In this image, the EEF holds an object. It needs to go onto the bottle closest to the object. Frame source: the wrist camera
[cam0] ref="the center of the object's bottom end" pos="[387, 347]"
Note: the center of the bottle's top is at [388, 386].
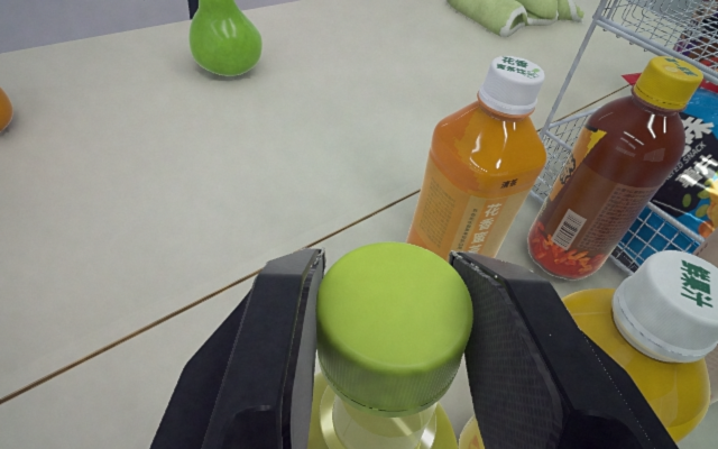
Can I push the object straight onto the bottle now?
No. Tilt the object's top 4 degrees right and 3 degrees to the far side, pivoting on its lower end. Shift the object 3 mm right and 3 mm to the far side. Then slide it straight on.
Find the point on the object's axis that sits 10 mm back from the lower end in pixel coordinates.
[391, 322]
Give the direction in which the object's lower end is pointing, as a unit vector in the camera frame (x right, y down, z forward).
[-0.03, 0.69, 0.72]
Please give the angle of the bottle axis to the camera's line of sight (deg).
28
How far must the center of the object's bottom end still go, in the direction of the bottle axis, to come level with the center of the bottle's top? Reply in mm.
20 mm
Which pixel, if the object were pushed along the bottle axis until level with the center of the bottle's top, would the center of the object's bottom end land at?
[374, 391]
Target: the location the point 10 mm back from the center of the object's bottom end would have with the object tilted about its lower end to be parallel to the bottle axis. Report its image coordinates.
[395, 321]
